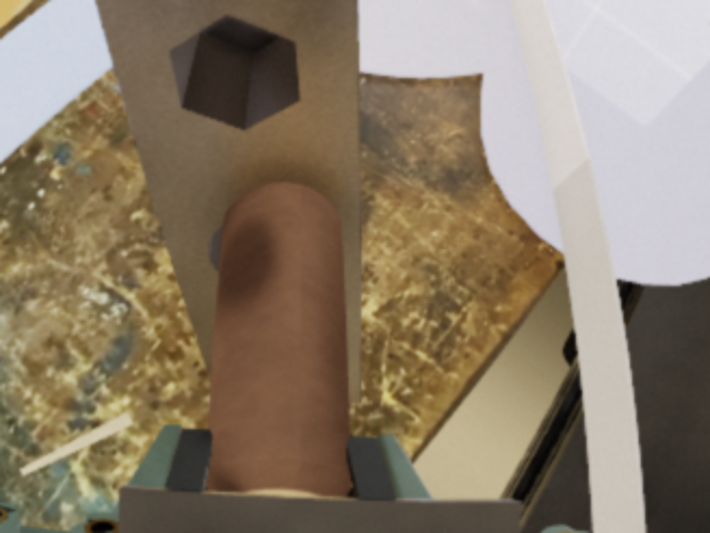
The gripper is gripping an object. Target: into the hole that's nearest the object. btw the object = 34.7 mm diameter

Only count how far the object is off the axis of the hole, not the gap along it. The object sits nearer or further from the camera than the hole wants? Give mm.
Nearer, 22.5 mm.

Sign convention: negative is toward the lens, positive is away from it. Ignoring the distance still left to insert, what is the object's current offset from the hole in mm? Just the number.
-22.5

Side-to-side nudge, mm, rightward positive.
-5.1 mm

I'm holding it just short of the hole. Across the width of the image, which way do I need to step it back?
To the left.
